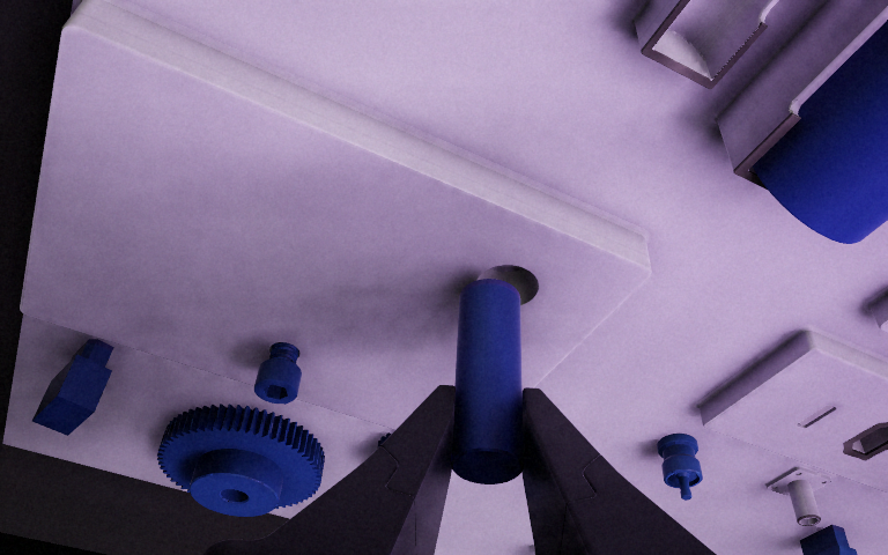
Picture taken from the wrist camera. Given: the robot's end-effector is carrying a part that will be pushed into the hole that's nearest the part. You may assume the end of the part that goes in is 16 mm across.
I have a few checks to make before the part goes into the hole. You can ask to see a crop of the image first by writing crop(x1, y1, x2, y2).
crop(280, 170, 660, 550)
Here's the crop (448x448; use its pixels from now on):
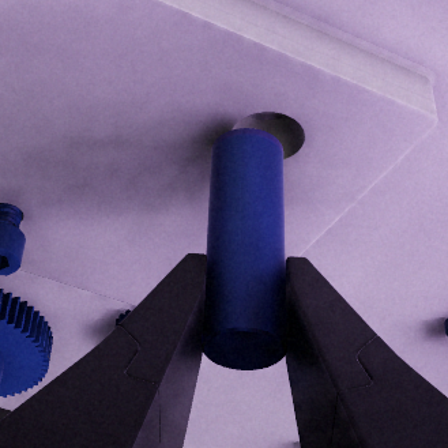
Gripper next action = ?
Move the part 5 mm right and 3 mm to the far side. Then guide it straight in.
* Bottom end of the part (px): [247, 150]
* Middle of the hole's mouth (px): [267, 138]
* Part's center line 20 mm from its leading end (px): [245, 223]
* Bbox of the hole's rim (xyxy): [230, 112, 304, 162]
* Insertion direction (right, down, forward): [0.05, -0.73, 0.69]
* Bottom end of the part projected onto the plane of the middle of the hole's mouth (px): [247, 128]
